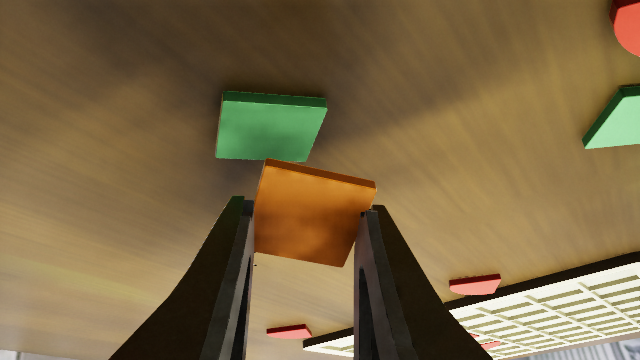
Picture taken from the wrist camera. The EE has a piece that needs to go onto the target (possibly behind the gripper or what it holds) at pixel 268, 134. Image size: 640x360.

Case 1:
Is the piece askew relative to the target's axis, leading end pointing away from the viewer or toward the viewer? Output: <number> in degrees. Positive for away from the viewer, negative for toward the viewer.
25
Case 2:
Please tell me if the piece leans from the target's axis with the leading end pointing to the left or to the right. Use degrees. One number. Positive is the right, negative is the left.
4
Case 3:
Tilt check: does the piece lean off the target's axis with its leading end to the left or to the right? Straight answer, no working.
Right
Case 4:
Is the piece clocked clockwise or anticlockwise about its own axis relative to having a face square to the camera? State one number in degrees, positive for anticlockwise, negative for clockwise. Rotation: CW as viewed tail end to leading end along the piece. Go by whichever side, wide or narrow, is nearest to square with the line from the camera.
-16
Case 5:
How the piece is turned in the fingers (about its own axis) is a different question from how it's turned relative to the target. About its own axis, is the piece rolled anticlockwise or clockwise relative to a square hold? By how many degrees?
12° clockwise
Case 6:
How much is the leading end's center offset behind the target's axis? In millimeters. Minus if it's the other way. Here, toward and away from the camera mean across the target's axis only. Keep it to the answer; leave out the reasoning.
-2.1
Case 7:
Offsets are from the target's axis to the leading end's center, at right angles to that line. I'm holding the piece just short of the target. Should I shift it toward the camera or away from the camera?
I should shift it away from the camera.
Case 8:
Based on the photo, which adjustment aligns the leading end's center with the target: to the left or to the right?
Left
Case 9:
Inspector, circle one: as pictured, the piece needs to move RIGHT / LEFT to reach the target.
Left
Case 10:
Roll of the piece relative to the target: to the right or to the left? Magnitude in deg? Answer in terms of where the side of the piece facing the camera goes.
4° right
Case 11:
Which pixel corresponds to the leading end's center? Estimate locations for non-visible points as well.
(306, 211)
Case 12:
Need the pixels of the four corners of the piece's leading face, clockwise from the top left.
(265, 156), (376, 180), (342, 258), (242, 240)
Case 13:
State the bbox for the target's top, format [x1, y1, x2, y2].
[214, 101, 328, 162]
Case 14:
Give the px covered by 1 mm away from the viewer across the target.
2.2
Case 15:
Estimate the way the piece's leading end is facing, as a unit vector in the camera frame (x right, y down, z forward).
[-0.03, -0.60, 0.80]
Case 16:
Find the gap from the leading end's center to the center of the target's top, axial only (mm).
23.1
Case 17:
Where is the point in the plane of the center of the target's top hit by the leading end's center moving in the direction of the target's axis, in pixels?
(299, 128)
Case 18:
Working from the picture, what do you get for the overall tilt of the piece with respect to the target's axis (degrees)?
25
